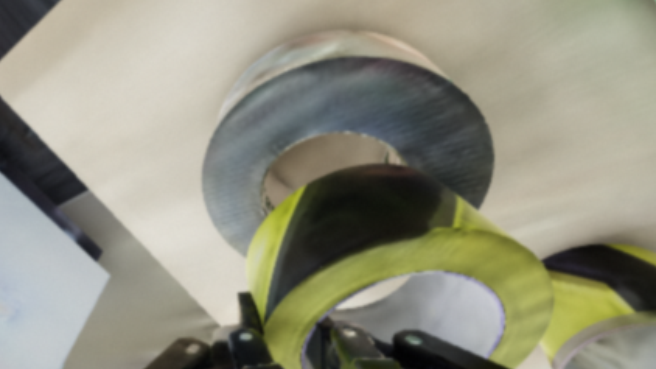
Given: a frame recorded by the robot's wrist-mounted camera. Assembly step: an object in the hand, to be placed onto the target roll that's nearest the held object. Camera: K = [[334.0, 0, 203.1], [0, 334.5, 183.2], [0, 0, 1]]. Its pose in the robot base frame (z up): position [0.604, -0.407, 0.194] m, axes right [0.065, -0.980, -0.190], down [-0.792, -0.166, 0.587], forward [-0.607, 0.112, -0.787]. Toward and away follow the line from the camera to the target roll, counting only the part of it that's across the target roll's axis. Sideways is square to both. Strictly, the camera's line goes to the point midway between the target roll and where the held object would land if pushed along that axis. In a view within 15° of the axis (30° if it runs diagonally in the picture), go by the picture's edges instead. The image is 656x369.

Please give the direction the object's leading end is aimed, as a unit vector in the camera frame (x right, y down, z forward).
[-0.01, -0.48, 0.88]

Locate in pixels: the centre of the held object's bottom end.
(352, 259)

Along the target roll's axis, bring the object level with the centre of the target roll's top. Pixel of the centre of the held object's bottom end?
(347, 239)

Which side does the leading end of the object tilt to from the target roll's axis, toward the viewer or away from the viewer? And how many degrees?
away, 4 deg

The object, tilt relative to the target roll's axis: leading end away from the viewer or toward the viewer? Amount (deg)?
away, 4 deg

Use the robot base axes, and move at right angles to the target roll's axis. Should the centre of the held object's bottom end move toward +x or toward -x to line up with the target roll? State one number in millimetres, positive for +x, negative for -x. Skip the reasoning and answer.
27.4

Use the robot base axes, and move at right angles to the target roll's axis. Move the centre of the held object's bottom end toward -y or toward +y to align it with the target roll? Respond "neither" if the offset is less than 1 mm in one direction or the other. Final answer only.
+y

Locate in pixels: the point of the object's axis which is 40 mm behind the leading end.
(389, 324)

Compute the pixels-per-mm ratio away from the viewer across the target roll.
1.5

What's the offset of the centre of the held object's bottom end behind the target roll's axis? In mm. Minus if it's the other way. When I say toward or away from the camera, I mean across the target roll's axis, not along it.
32.3

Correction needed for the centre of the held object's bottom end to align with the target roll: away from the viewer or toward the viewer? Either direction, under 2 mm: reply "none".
toward

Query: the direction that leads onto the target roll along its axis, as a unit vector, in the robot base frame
[0.00, 0.00, -1.00]

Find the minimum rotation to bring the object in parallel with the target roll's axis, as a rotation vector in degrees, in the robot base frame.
[-11, -9, 0]

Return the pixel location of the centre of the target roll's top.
(329, 196)

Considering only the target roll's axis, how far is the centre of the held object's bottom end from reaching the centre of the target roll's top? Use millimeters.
15.2 mm

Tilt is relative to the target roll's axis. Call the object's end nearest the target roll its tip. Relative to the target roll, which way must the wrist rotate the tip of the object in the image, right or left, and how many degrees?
Right, 13 degrees
